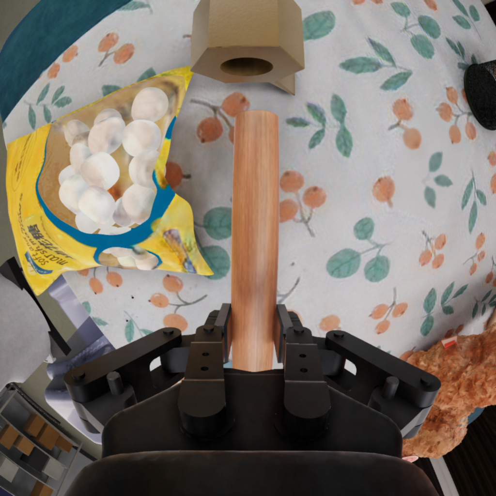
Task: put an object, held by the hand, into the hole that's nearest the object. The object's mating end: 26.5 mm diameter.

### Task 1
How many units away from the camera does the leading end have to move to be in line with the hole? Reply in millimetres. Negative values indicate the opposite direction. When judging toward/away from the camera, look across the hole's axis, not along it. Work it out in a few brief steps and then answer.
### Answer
Leading end at x=256, y=118, hole at x=246, y=67
Gap along the axis ≈ 32.9 mm
Pushed straight in, it lands at x=256, y=69
Its miss has a component of 1.5 px further from the camera
Scale that way ≈ 0.58 px/mm
Offset = 1.5 / 0.58 = 2.6 mm
=> -2.6
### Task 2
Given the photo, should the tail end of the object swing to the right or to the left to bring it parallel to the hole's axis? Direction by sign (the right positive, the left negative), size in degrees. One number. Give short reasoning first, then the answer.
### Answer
Leading end at x=256, y=118
50 mm back along its center line: x=256, y=200
If it were straight, that would be at x=256, y=199
The difference has a component of 0.7 px to the left
At about 1.69 px/mm, that's 0.7 / 1.69 = 0.4 mm
Its tail end leans asin(0.4 / 50) = 0° that way
=> 0
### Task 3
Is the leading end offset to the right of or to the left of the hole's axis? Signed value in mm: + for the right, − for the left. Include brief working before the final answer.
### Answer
Leading end at x=256, y=118, hole at x=246, y=67
Gap along the axis ≈ 32.9 mm
Pushed straight in, it lands at x=256, y=69
Its miss has a component of 10.2 px to the right
Scale that way ≈ 1.67 px/mm
Offset = 10.2 / 1.67 = 6.1 mm
=> 6.1
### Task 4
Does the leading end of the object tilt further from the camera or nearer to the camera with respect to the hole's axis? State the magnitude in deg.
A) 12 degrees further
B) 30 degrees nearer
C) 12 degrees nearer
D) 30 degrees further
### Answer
A
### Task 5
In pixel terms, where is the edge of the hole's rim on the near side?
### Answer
x=246, y=57
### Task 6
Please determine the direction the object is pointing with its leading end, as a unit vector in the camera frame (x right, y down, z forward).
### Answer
[0.01, -0.99, -0.14]
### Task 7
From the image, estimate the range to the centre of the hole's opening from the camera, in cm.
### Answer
15.8 cm
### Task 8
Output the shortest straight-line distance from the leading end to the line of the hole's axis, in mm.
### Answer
6.6 mm
